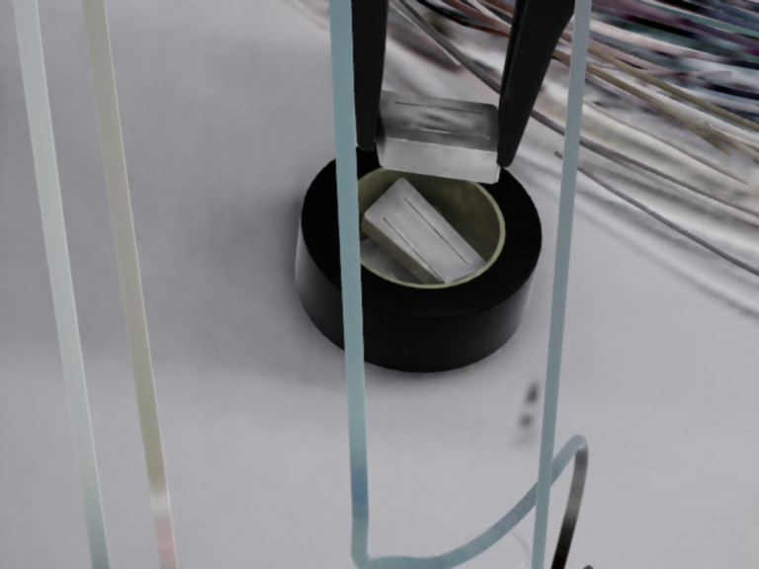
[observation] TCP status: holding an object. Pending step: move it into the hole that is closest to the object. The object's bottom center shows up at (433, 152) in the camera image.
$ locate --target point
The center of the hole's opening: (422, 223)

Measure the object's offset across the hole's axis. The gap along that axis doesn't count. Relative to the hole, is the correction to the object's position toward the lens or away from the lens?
Away from the lens
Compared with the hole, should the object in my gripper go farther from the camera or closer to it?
It should go farther from the camera.
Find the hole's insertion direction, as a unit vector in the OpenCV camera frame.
[-0.10, 0.63, 0.77]
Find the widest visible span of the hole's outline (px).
157
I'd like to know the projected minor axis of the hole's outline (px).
117
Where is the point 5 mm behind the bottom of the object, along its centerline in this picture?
(436, 133)
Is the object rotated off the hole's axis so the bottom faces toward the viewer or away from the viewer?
Toward
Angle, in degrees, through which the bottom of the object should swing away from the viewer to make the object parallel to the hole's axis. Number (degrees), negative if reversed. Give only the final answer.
14
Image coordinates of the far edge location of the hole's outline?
(431, 166)
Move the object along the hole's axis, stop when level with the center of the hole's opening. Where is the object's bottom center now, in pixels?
(418, 239)
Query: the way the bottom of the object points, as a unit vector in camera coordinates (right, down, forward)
[-0.11, 0.80, 0.59]
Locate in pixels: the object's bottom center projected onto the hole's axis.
(437, 136)
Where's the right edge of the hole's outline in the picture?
(500, 236)
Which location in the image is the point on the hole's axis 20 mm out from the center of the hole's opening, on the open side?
(432, 165)
